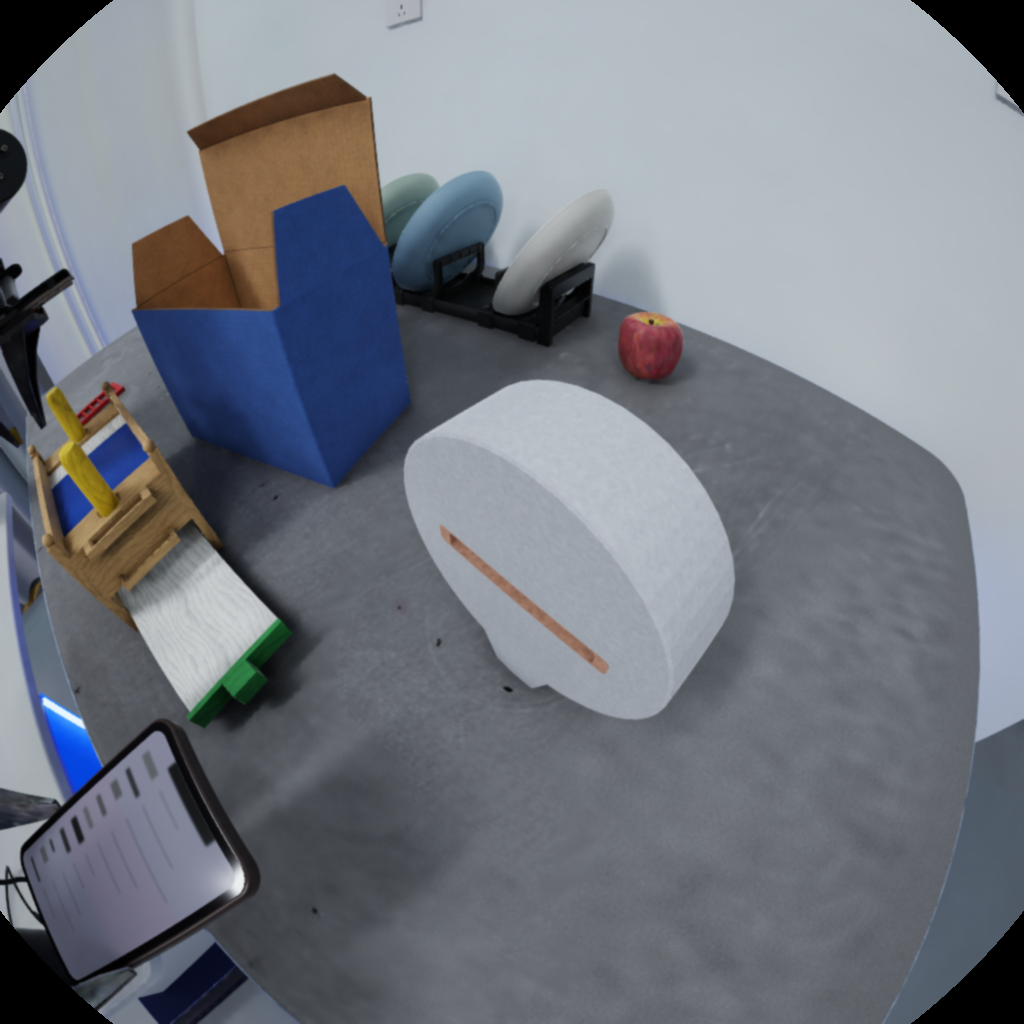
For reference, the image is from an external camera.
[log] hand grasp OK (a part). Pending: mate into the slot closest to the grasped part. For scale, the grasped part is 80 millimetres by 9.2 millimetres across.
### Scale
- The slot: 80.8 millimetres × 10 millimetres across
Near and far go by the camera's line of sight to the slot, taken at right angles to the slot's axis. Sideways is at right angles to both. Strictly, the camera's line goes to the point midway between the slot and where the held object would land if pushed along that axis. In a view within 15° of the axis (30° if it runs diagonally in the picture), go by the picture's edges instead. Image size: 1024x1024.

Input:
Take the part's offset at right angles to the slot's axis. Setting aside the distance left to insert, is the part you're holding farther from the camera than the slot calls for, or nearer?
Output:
Farther
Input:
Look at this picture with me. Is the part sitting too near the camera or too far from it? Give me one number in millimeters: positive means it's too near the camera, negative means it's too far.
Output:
-2.1 mm
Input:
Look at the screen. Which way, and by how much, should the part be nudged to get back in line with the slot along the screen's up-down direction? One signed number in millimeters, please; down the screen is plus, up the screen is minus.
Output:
+15.1 mm
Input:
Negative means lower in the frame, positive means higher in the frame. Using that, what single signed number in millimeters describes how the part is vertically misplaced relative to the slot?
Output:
+15.1 mm
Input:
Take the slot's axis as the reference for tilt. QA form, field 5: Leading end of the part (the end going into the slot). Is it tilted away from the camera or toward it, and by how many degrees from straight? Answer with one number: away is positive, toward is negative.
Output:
-5°
